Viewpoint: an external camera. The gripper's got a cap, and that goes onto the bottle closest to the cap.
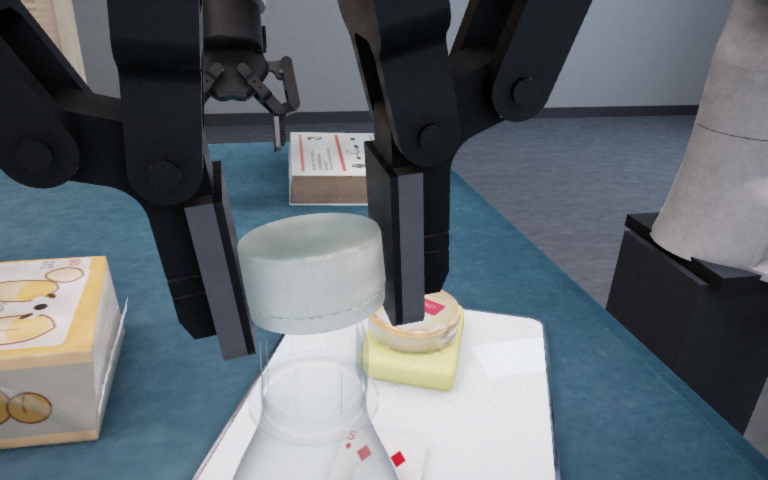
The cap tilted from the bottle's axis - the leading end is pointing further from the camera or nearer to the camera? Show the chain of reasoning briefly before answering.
If it were straight, the cap would be seen about 58° from end-on
It's seen about 65° from end-on
Its rear end leans 65 - 58 = 7° further from the camera, so its leading end points nearer to the camera
Answer: Nearer
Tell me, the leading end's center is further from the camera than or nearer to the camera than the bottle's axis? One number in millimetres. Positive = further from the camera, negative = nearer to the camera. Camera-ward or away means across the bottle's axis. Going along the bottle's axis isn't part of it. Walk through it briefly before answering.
Leading end at (318, 302), bottle at (313, 335)
Gap along the axis ≈ 7.4 mm
Pushed straight on, it lands at (318, 329)
Its miss has a component of 6.2 px further from the camera
Scale that way ≈ 2.52 px/mm
Offset = 6.2 / 2.52 = 2.5 mm
Answer: 2.5
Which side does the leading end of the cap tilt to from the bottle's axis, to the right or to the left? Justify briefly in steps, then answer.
Leading end at (318, 302)
10 mm back along its center line: (312, 261)
If it were straight, that would be at (317, 263)
The difference has a component of 5.2 px to the left
At about 4.59 px/mm, that's 5.2 / 4.59 = 1.1 mm
Its rear end leans asin(1.1 / 10) = 6° that way, so its leading end points to the right
Answer: Right
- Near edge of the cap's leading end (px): (317, 334)
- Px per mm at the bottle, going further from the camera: 2.6
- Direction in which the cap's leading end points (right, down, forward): [0.09, 0.94, 0.33]
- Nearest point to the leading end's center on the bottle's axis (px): (313, 308)
